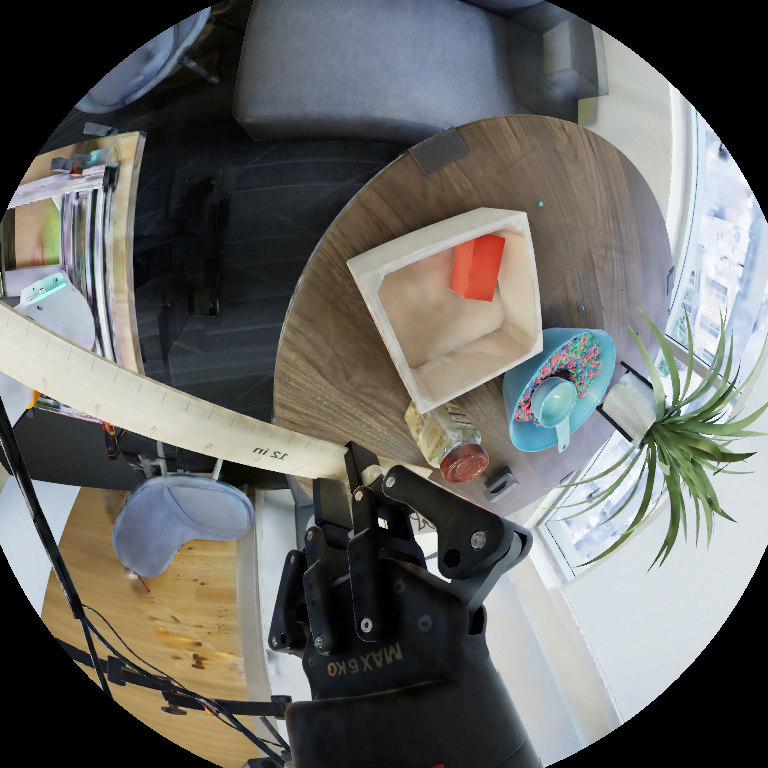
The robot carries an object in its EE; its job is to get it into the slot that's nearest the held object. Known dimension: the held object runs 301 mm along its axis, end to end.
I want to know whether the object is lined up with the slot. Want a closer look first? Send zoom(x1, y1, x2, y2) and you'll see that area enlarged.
zoom(340, 410, 520, 590)
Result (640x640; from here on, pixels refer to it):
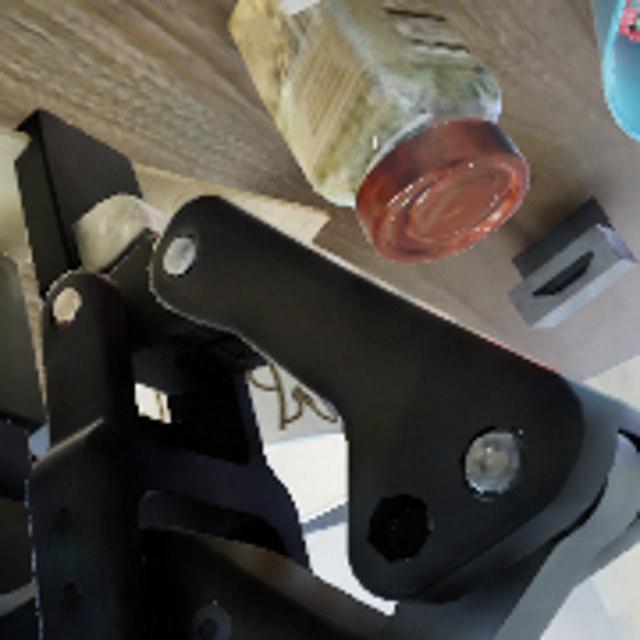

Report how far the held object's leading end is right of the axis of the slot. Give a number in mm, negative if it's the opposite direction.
-5.3

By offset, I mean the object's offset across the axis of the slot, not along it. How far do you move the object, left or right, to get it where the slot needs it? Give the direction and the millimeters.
5.3 mm right

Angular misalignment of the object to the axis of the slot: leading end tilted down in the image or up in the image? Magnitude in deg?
Can't tell exactly from this view: probably between 41° up and 10° down. A closer look or another angle would help.

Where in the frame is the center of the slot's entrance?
[565, 278]

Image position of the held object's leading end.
[282, 254]

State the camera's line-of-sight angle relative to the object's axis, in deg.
29

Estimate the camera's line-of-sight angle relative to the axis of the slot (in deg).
14

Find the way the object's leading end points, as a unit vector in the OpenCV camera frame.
[0.59, 0.35, 0.73]

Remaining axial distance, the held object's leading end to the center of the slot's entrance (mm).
Unclear when looking along the axis: about 221 to 270 mm. A look from the side would settle it.

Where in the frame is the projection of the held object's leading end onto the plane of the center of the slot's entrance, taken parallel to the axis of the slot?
[554, 287]

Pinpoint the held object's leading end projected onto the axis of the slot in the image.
[301, 239]
